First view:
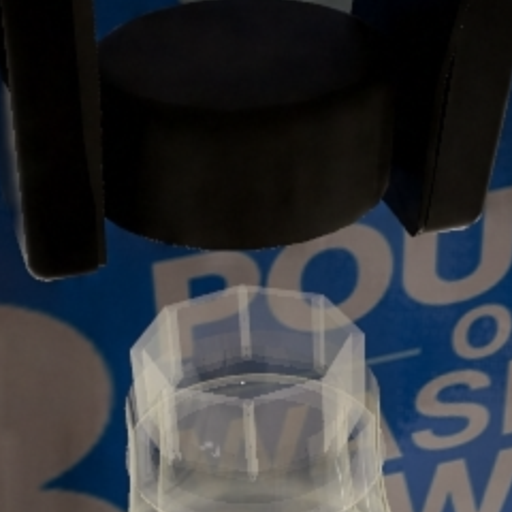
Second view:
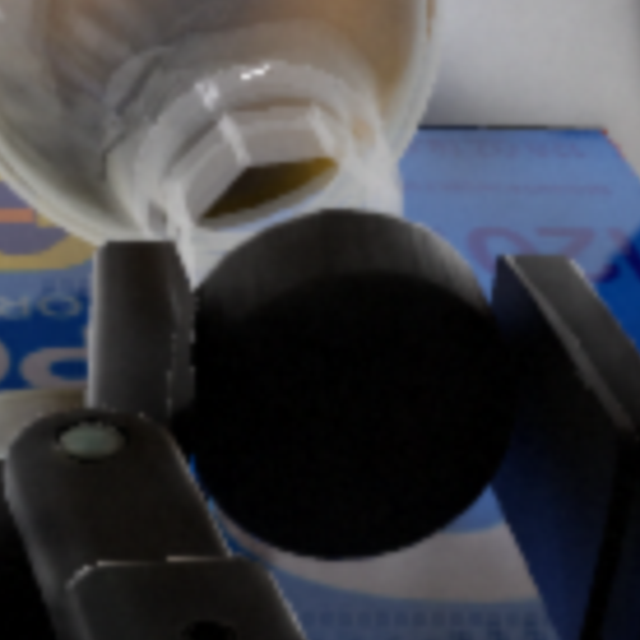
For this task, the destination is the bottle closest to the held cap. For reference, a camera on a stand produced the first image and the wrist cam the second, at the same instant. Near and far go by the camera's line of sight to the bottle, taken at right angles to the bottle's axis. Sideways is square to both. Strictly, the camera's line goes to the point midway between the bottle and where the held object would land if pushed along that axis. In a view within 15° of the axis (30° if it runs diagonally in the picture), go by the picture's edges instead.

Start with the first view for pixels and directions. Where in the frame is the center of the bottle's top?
[243, 340]

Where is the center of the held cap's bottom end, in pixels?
[232, 174]

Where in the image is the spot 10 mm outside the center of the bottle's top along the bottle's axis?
[239, 260]

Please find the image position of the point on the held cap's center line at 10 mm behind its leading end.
[235, 82]

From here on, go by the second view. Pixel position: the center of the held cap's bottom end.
[334, 356]

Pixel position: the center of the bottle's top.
[292, 251]

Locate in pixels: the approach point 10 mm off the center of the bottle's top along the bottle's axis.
[312, 300]

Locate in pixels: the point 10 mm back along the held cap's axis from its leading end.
[351, 409]

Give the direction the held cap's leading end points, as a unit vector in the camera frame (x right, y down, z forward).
[0.01, -0.42, 0.91]

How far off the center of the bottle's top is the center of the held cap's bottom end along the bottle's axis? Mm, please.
19.8 mm

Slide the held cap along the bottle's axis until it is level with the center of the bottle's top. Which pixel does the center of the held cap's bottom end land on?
[294, 254]

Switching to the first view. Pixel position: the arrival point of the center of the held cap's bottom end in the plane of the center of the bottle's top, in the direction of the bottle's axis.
[241, 339]

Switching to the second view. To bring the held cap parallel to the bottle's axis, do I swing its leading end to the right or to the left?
Left

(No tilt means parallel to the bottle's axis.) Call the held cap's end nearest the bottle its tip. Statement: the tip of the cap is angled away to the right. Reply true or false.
true

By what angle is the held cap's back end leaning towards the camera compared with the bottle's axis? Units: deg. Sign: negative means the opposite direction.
5

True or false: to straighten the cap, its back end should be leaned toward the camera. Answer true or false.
false
